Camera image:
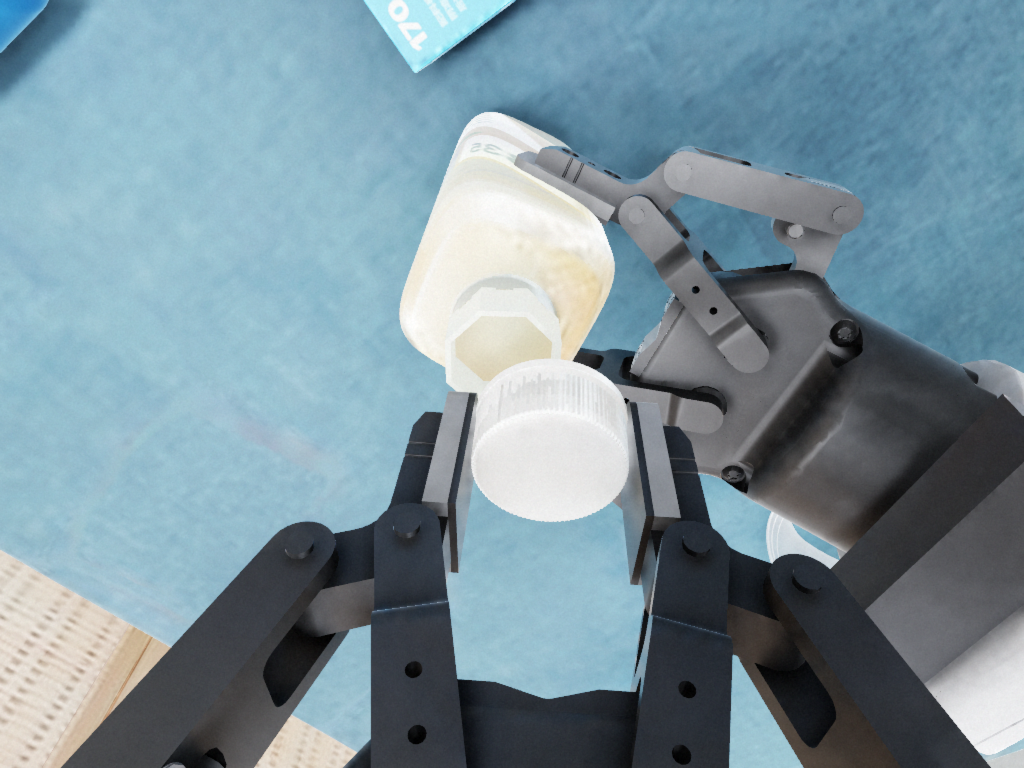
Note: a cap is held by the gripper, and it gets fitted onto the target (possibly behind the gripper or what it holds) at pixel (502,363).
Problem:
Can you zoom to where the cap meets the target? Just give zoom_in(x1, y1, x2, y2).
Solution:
zoom_in(310, 150, 710, 550)
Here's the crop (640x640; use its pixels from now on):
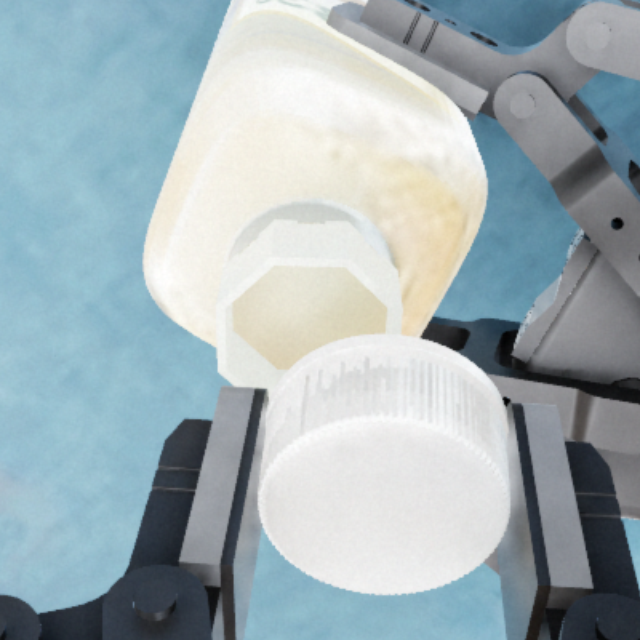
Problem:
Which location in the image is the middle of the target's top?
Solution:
[307, 341]
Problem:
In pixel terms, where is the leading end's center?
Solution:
[385, 430]
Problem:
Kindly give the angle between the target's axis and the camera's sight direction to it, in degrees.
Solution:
30 degrees
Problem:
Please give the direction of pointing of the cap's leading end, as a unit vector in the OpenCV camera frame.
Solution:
[0.07, -0.62, 0.78]
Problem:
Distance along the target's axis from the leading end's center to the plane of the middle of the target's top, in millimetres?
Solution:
12.4 mm
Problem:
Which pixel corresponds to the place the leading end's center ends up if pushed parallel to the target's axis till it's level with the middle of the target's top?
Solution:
[382, 387]
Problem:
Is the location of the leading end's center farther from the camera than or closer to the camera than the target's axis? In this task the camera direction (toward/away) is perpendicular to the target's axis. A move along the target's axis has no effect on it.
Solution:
Farther
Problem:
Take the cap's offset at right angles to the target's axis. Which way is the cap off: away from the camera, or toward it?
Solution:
away
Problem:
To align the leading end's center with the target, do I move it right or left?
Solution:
Left
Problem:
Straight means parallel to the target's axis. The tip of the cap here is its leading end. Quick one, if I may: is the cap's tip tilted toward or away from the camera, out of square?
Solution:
Toward
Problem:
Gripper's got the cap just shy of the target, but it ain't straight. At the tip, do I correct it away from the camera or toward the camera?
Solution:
Away
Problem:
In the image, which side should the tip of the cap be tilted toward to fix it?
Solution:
Left
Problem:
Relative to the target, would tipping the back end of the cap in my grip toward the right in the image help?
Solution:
Yes
